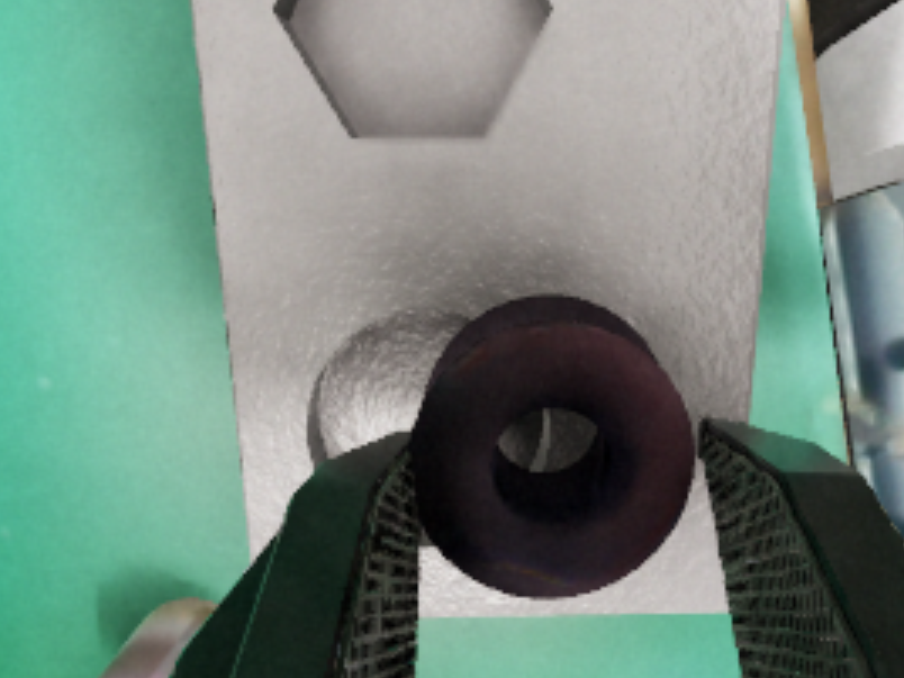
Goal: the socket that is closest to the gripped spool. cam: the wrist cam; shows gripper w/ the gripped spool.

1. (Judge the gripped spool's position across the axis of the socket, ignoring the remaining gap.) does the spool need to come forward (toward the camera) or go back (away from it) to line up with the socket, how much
back, 5.8 mm
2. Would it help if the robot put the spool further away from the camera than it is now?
Yes
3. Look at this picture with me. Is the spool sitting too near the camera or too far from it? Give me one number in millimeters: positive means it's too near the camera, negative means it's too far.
+5.8 mm
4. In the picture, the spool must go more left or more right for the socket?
More left
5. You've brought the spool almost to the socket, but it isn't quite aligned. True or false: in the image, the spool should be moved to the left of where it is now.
True
